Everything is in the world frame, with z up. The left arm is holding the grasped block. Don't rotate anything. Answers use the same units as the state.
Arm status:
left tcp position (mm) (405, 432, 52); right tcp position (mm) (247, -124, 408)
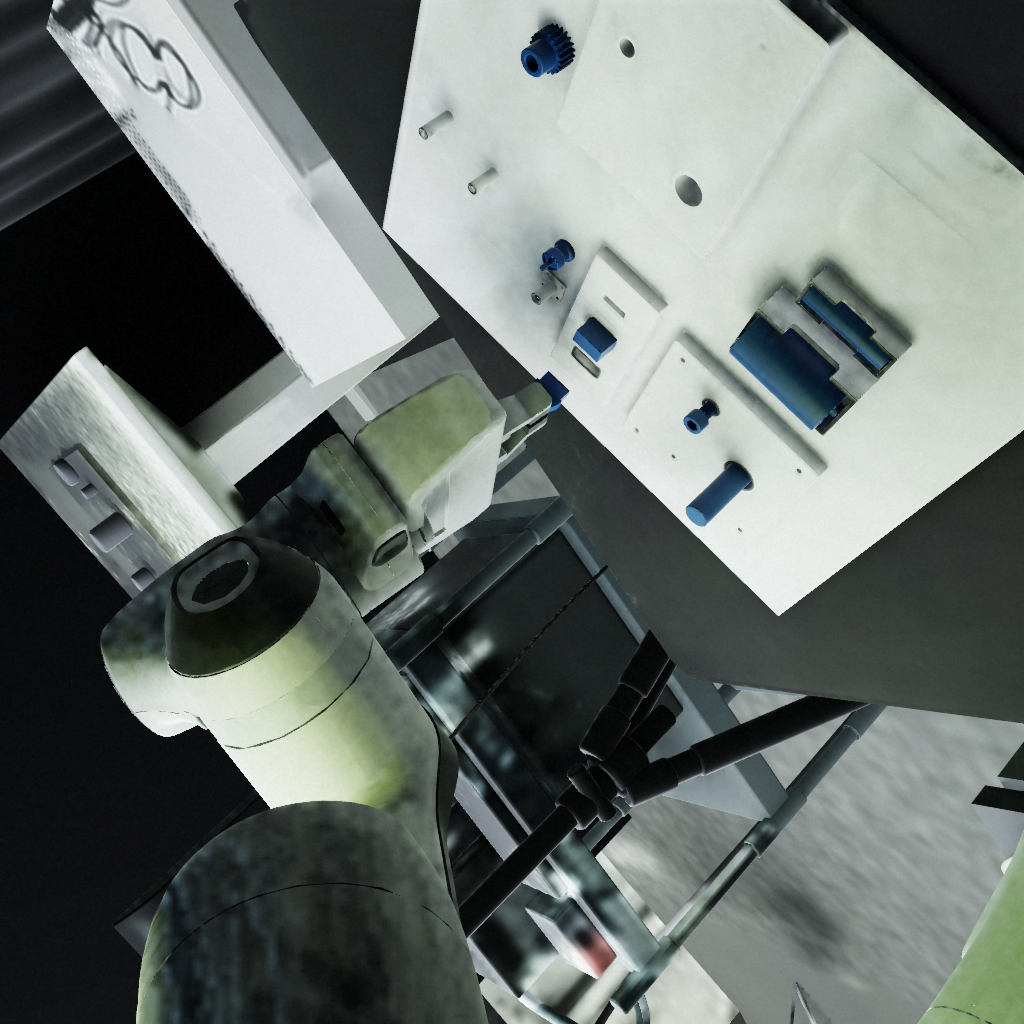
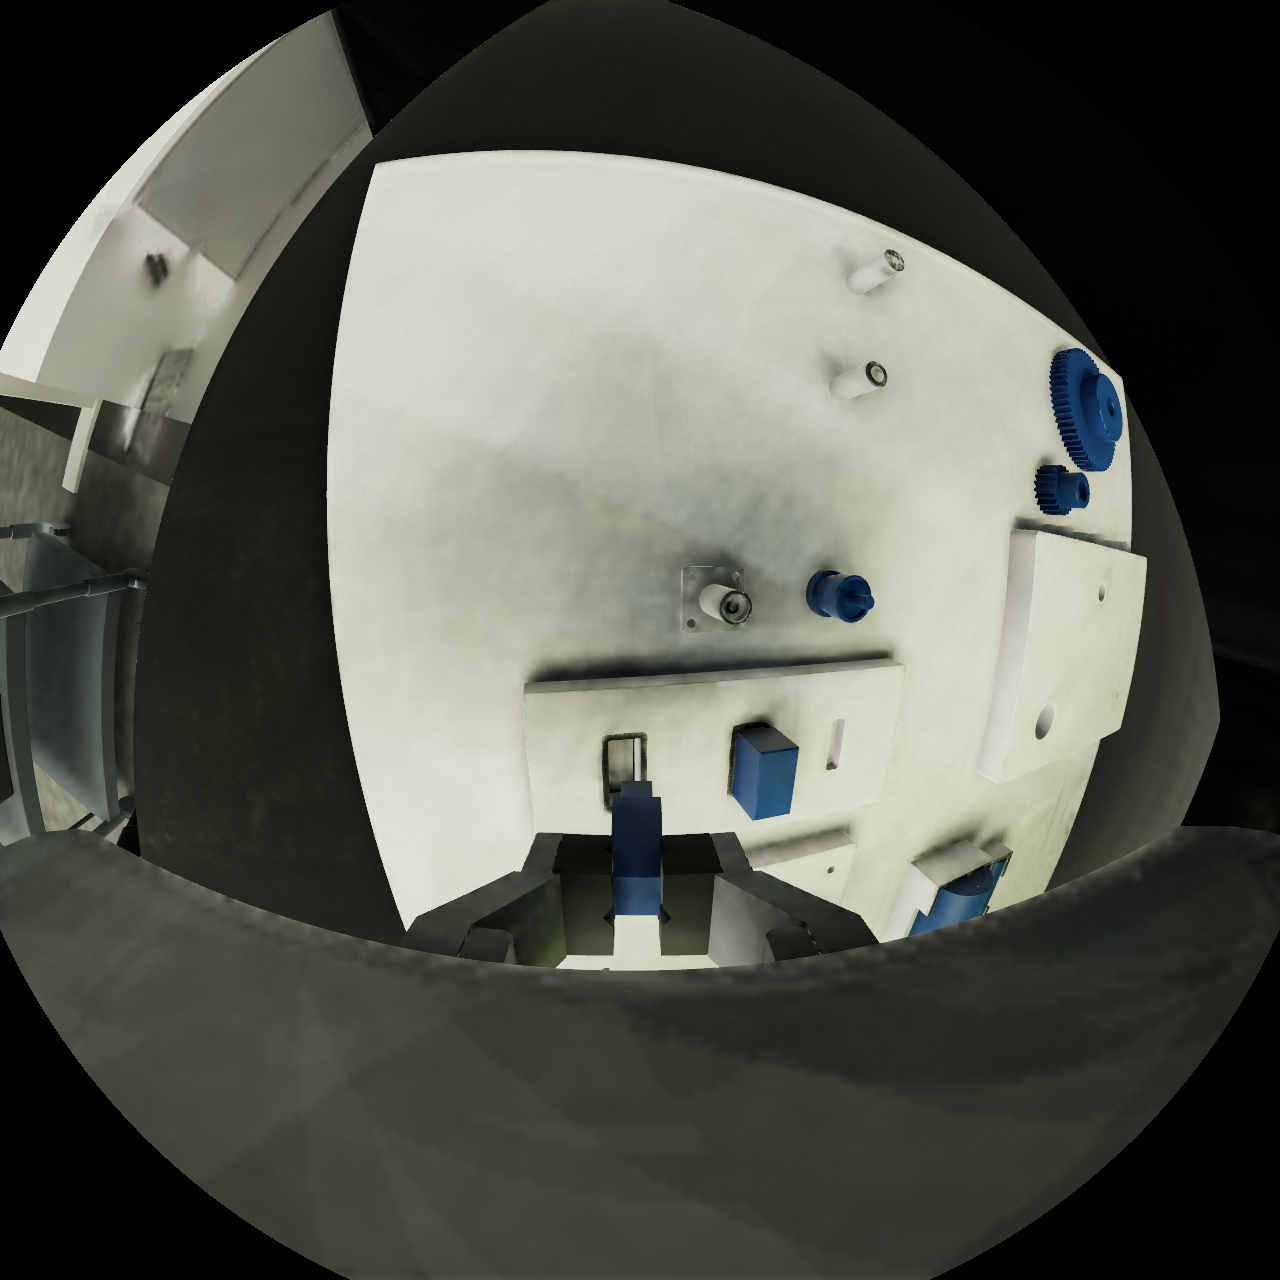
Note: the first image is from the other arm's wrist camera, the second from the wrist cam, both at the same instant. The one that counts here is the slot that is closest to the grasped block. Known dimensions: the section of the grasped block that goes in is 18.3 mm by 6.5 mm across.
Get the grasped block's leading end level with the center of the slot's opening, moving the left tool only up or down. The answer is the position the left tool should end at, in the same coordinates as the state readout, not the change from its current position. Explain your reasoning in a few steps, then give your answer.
Now at (405, 432, 52)
Move by (0, 0, -23)
x: 405 + 0 = 405
y: 432 + 0 = 432
z: 52 - 23 = 29
Answer: (405, 432, 29)
